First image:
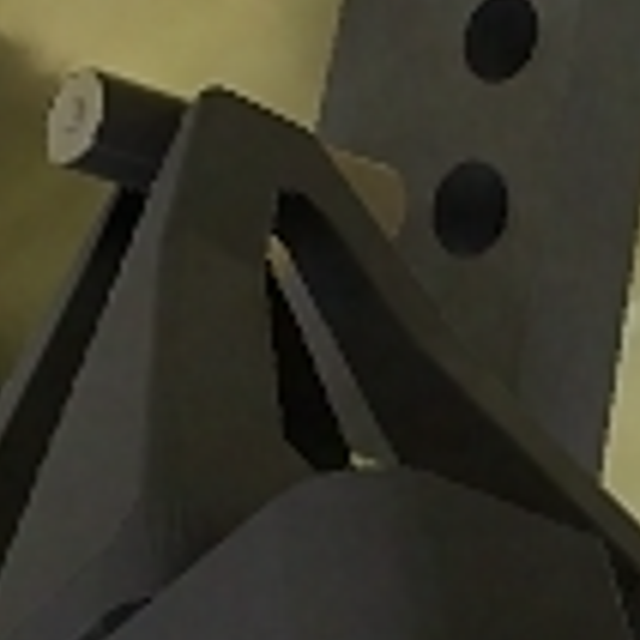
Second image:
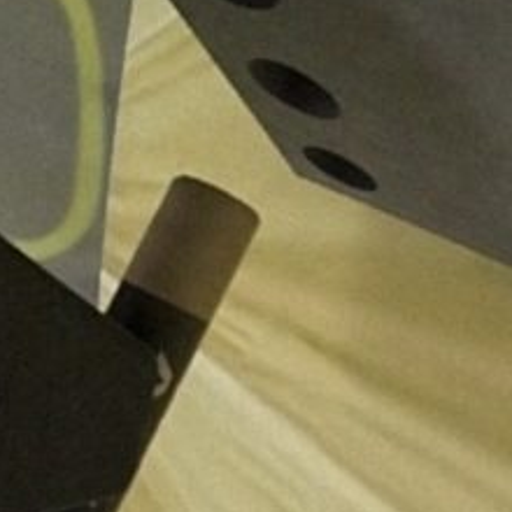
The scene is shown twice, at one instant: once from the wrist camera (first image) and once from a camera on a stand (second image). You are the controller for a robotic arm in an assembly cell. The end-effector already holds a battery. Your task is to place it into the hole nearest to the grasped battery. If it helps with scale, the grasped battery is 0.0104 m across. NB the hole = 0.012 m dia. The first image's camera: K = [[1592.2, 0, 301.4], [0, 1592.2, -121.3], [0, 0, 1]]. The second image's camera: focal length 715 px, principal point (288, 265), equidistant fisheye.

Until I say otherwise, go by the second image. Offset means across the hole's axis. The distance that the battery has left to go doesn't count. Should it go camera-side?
No.
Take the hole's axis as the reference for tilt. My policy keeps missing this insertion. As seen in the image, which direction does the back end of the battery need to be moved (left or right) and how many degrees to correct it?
Left, 2.5 degrees
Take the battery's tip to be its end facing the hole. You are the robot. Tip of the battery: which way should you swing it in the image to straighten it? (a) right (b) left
a
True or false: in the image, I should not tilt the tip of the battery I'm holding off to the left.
True
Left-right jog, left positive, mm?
-1.1 mm
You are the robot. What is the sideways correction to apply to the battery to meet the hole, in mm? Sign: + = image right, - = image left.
+1.1 mm
